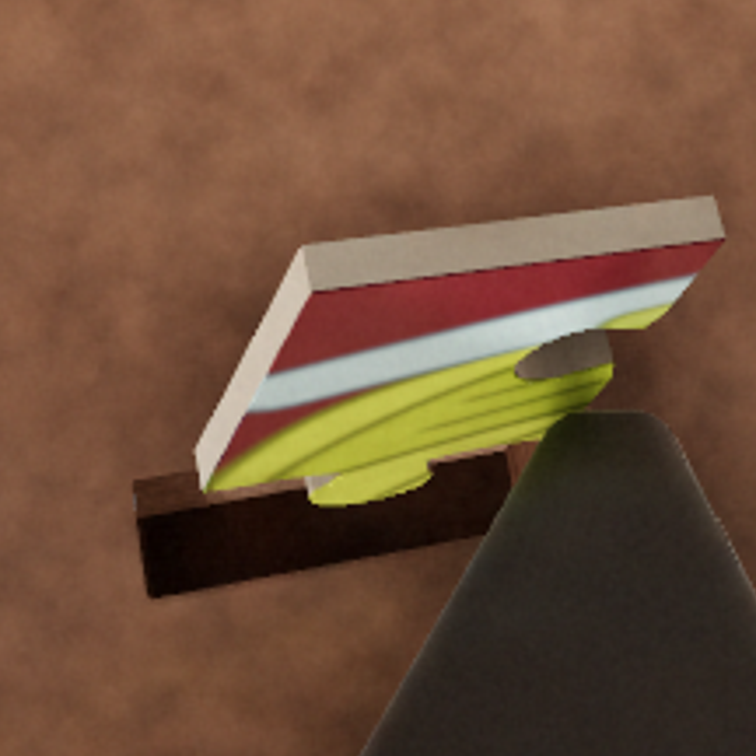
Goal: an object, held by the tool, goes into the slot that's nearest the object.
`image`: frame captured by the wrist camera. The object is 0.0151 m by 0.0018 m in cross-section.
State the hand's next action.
Tilt the object's back end 9° to the left and 12° toward the bottom of the picture, pivoting on its leading end. Then push it straight in.
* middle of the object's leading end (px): (356, 482)
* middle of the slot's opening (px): (350, 500)
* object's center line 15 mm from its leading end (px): (446, 350)
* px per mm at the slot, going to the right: 22.7
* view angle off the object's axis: 23°
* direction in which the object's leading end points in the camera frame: [-0.34, 0.49, 0.80]
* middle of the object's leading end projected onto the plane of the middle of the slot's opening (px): (345, 502)
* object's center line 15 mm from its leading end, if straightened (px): (382, 432)
